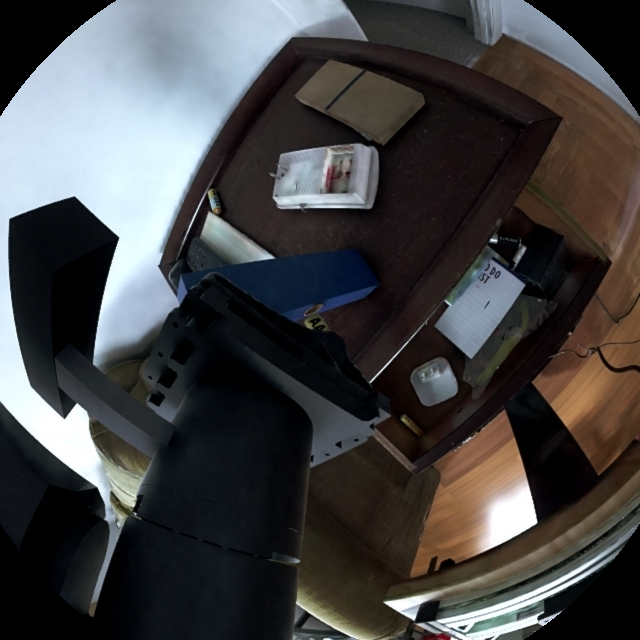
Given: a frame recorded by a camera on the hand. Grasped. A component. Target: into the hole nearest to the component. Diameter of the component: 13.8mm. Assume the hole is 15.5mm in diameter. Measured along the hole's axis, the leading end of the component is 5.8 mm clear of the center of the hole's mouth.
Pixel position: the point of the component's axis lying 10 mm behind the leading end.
[318, 327]

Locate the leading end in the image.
[311, 317]

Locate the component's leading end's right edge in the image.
[318, 313]

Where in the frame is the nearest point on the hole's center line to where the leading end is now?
[316, 316]

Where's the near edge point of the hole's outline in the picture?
[312, 307]

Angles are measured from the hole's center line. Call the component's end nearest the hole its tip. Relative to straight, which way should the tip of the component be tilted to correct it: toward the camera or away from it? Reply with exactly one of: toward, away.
toward

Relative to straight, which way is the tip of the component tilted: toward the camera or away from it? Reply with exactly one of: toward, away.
away

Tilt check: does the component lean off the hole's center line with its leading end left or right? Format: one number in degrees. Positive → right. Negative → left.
-3

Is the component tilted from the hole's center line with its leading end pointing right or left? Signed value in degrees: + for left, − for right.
+3

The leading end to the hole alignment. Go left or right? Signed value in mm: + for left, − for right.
-4.5

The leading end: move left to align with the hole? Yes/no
No

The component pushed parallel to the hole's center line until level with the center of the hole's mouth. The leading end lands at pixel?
[307, 311]

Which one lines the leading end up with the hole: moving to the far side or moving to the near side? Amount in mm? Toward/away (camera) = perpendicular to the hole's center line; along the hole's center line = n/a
Can't tell exactly from this view: somewhere between 2.0 mm to the far side and 16.0 mm to the far side. I'd look again from closer, or from another side.

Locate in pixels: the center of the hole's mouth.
[313, 310]

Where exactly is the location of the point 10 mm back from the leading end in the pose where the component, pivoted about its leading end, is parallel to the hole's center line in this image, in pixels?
[317, 328]
